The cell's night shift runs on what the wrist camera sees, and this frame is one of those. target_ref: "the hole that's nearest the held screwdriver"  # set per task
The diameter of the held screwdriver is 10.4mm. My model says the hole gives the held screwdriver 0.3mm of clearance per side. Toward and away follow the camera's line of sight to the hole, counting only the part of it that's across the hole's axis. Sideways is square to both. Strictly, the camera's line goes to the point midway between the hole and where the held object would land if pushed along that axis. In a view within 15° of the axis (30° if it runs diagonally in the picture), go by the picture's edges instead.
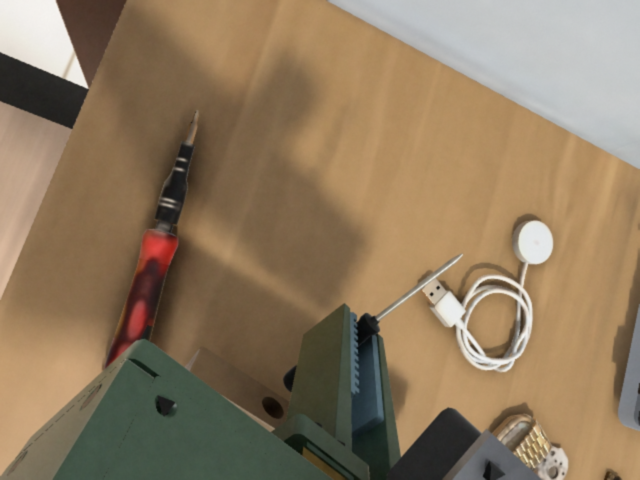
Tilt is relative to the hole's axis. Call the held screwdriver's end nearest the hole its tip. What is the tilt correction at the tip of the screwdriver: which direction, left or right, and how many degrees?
Right, 9°
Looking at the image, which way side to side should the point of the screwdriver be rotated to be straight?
Right
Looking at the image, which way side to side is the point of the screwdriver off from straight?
Left
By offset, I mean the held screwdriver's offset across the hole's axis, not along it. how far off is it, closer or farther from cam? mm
farther, 9.4 mm
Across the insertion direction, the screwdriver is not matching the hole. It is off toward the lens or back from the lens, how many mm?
Back from the lens, 9.4 mm.
